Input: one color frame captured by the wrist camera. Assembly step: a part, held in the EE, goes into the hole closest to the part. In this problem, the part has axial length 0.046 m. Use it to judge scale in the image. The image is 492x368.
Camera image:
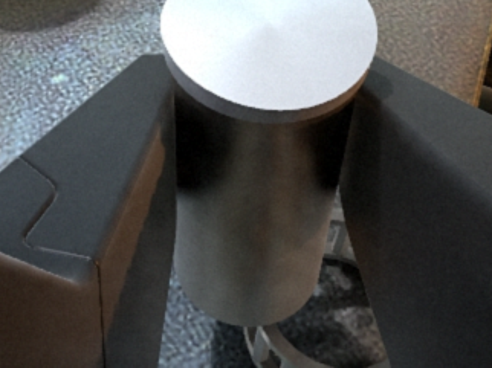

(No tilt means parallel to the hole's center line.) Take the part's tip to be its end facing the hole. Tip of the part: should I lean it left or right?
Left.
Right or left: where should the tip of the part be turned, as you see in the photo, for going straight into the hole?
left
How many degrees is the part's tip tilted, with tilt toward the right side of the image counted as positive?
3°
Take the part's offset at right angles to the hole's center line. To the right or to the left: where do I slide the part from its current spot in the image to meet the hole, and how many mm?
To the right, 13.1 mm
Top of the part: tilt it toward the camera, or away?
Toward
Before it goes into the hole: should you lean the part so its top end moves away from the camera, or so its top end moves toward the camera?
toward
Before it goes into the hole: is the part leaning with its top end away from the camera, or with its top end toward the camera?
away
